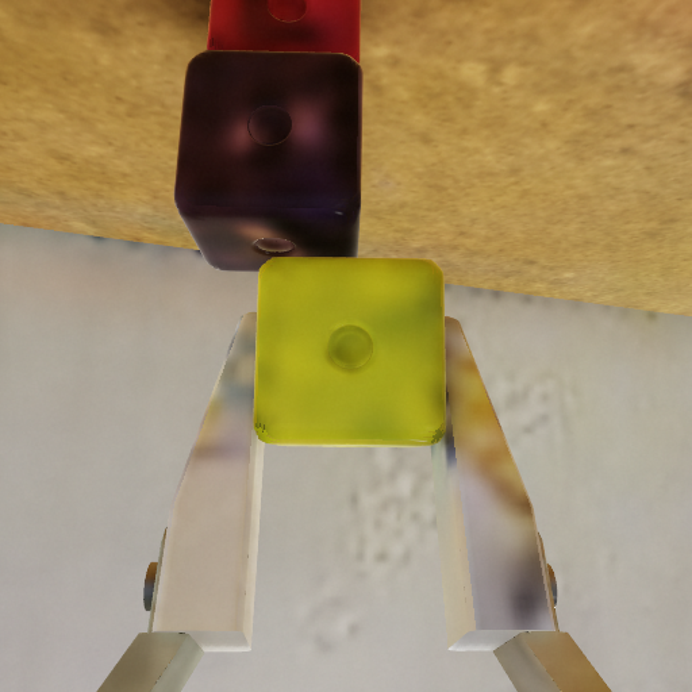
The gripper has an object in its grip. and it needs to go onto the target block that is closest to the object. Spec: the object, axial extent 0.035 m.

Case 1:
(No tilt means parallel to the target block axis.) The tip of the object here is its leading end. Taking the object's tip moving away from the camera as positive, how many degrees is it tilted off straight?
-4.1°
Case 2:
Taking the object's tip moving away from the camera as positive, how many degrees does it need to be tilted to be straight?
4.1°
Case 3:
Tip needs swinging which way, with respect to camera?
Away from the camera.
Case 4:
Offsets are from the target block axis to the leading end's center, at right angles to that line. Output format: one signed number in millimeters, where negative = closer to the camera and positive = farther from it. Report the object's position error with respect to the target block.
2.4
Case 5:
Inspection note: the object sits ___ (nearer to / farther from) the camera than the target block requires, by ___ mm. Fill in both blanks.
Farther from, 2.4 mm
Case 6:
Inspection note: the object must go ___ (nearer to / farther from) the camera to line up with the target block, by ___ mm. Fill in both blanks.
Nearer to, 2.4 mm
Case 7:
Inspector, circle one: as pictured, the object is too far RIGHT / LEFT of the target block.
Right
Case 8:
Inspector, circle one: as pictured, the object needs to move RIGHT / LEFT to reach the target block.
Left
